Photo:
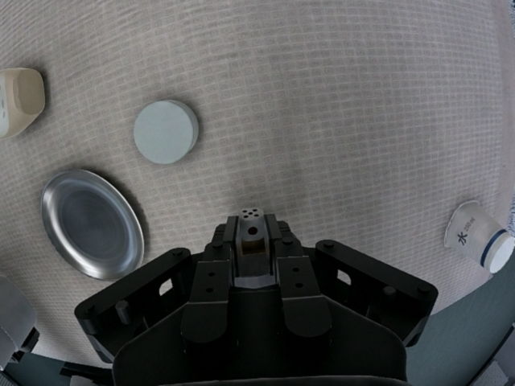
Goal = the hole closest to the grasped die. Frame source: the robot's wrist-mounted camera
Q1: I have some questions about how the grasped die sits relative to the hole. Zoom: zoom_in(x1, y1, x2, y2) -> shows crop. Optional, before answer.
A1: zoom_in(210, 190, 310, 290)
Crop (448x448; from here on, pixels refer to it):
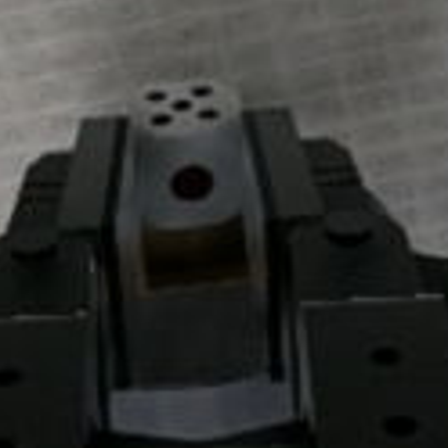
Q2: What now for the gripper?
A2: Swing the grasped die's tail end 5° to the left and 4° further from the camera, pivoting on its leading end. Roll it 6° clockwise, as seen from its tail end. Shift the grasped die 7.5 mm further from the camera. Then guide it straight in.
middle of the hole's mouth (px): (193, 252)
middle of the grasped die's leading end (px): (188, 199)
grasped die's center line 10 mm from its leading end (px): (184, 143)
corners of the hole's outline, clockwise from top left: (137, 228), (247, 214), (255, 277), (135, 291)
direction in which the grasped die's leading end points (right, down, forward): [0.04, 0.90, 0.43]
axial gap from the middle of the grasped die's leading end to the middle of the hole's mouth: 14.7 mm
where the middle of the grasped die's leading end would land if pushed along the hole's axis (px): (201, 278)
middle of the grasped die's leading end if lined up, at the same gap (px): (180, 175)
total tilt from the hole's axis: 6°
